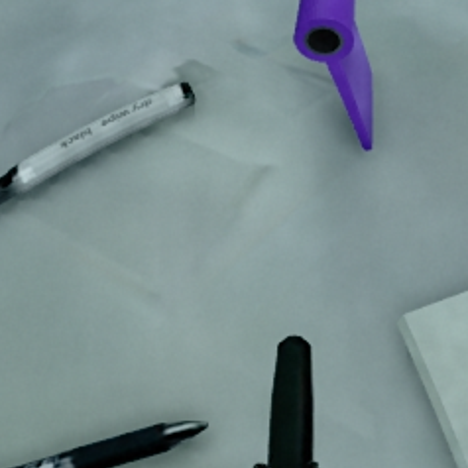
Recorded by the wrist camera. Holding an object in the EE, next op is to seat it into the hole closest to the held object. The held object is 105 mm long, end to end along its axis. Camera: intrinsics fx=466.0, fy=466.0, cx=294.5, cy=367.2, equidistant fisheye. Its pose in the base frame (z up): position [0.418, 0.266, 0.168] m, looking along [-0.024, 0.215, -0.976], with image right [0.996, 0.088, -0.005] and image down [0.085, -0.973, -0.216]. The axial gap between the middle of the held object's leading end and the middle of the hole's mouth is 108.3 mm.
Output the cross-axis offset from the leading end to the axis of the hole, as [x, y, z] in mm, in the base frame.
[0.5, 0.0, 3.2]

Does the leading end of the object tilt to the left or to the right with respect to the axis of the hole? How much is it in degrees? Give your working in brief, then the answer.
Leading end at (294, 338)
30 mm back along its center line: (291, 460)
If it were straight, that would be at (283, 462)
The difference has a component of 7.8 px to the right
At about 4.38 px/mm, that's 7.8 / 4.38 = 1.8 mm
Its rear end leans asin(1.8 / 30) = 3° that way, so its leading end points to the left
Answer: Left, 3°

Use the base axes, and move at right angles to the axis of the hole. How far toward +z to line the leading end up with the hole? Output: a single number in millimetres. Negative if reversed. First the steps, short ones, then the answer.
Move to the right ≈ 0.4 mm, along [1.00, 0.00, -0.03]
Move further from the camera ≈ -3.3 mm, along [-0.03, 0.00, -1.00]
z: 0.4 × -0.03 + -3.3 × -1.0 = 3.3 mm
Answer: 3.3

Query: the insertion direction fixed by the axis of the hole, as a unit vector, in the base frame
[0.00, 1.00, 0.00]

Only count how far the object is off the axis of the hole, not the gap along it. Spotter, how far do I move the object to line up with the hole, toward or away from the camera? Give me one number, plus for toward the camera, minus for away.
+3.3 mm

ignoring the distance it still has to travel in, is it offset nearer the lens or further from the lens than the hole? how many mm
further from the lens, 3.3 mm

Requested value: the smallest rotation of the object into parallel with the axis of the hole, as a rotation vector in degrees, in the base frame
[9, 0, -4]

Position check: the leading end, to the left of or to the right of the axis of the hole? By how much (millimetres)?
Left, 0.4 mm

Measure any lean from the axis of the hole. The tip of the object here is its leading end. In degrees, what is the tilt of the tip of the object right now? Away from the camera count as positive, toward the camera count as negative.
+9°

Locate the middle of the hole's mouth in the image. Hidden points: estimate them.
(323, 41)

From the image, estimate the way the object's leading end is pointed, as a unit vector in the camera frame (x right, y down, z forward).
[0.02, -0.93, 0.37]

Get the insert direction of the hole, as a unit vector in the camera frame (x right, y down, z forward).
[0.09, -0.97, 0.22]
